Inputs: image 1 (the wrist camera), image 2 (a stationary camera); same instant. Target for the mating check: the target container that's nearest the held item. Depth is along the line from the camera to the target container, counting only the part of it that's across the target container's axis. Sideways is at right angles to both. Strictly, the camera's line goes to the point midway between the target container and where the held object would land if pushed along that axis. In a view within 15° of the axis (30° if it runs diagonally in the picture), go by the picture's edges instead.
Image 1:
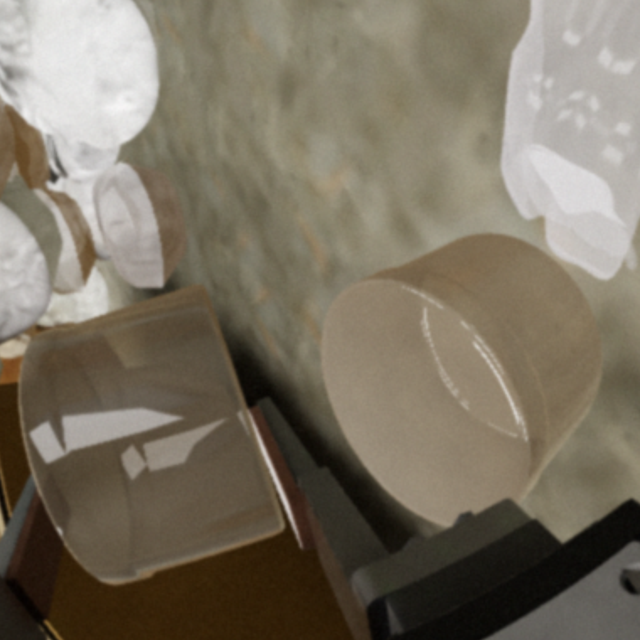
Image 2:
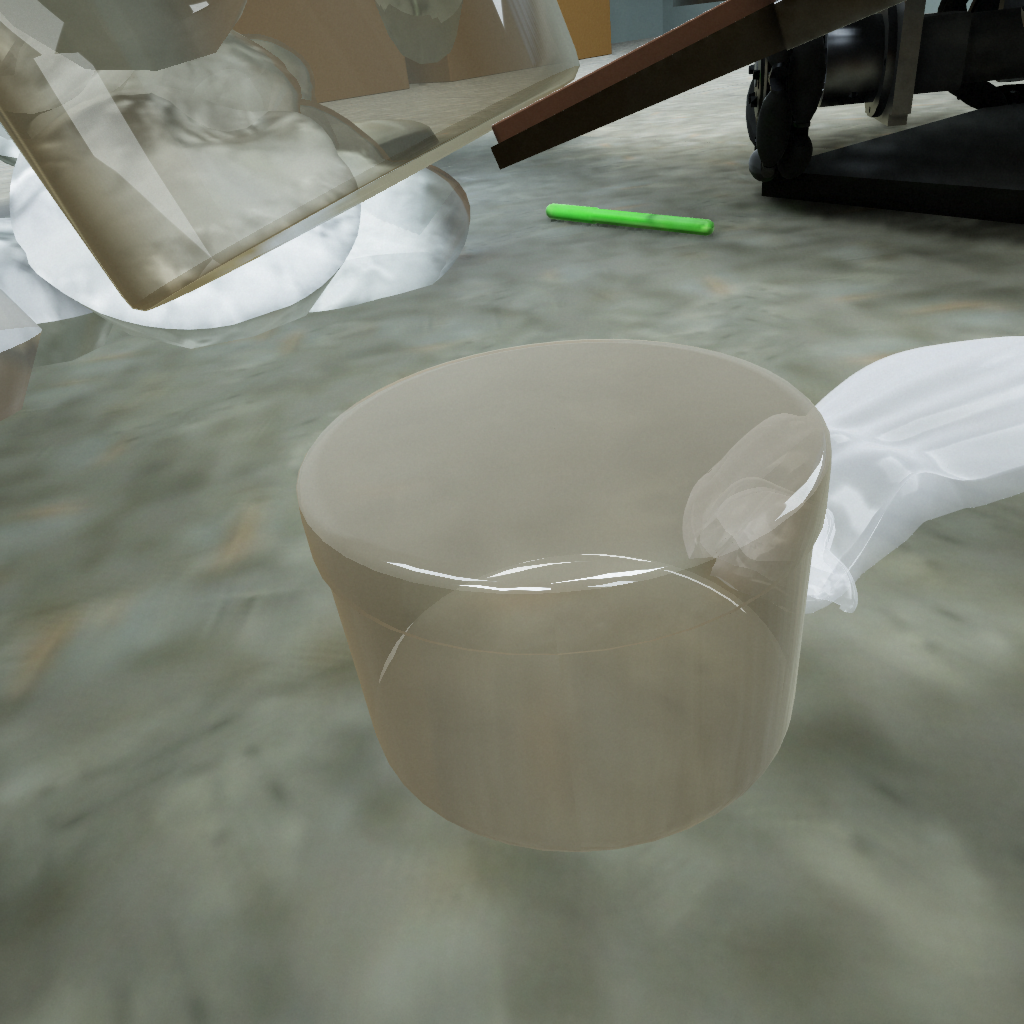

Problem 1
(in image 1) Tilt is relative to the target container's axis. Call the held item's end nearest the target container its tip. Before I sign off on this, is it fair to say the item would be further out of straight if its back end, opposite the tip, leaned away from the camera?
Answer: Yes
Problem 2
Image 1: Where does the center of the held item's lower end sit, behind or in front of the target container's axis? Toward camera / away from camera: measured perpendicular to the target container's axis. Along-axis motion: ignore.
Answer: behind
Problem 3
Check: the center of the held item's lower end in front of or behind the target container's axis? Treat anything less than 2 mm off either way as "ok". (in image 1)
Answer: behind
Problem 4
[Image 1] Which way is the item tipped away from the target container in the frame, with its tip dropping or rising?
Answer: dropping
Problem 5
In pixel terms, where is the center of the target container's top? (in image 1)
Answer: (407, 415)
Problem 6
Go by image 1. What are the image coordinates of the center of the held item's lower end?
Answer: (245, 406)
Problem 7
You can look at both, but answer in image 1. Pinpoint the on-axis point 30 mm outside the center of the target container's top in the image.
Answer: (340, 462)
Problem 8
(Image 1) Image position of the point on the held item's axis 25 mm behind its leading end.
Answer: (176, 428)
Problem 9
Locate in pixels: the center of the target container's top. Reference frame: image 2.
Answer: (554, 428)
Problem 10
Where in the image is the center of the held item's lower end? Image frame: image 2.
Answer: (360, 197)
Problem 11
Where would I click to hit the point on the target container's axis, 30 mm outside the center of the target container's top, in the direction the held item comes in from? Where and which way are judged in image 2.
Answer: (538, 262)
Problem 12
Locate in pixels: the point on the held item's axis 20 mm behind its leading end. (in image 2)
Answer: (301, 88)
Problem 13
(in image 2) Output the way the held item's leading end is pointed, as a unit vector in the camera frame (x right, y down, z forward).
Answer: [0.44, 0.82, 0.38]
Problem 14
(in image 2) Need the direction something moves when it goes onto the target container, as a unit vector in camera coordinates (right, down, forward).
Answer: [0.11, 0.85, 0.52]
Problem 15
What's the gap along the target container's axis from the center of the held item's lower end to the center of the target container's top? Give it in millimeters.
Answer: 39 mm
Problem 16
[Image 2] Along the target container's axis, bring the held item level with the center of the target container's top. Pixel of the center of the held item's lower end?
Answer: (399, 393)
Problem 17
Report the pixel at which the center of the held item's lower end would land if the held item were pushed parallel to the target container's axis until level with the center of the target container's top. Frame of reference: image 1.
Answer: (331, 359)
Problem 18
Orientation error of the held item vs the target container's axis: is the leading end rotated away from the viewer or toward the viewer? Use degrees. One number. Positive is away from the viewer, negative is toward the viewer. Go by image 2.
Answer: -8.6
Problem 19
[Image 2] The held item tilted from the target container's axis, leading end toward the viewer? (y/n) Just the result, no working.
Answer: yes
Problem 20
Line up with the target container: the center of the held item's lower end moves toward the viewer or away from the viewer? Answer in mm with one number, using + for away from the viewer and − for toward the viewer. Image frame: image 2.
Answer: -27
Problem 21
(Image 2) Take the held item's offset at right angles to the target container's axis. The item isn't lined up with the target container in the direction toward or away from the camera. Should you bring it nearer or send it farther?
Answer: Nearer
